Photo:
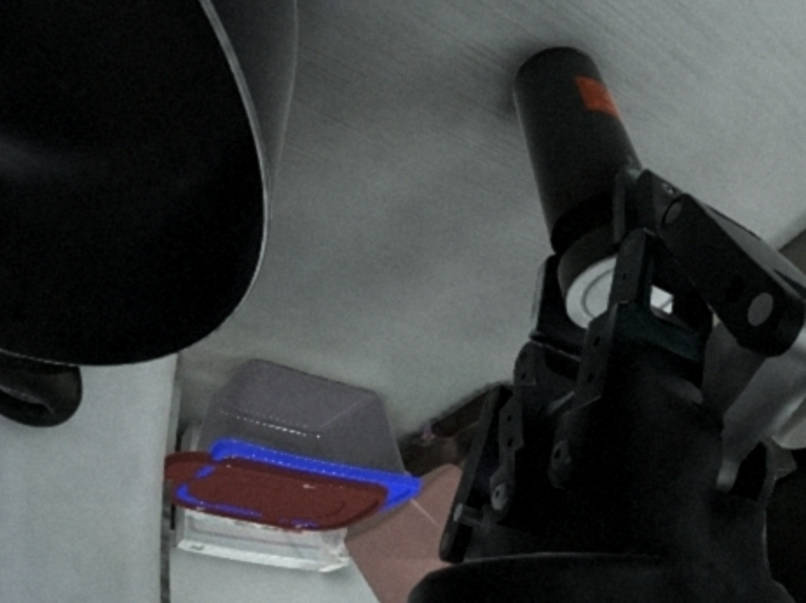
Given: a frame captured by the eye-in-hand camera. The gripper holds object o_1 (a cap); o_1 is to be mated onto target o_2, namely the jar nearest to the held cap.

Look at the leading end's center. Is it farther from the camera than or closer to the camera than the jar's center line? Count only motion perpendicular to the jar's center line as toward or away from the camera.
Closer
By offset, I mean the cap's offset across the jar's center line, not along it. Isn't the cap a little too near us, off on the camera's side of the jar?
Yes
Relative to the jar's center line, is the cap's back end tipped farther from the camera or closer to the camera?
Closer
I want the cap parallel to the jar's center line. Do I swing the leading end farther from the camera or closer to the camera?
Closer
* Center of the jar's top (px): (607, 231)
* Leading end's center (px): (620, 263)
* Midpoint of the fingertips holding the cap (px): (605, 224)
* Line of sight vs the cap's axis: 52°
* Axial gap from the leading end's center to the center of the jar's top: 18.5 mm
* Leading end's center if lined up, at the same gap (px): (621, 273)
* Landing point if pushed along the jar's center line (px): (605, 221)
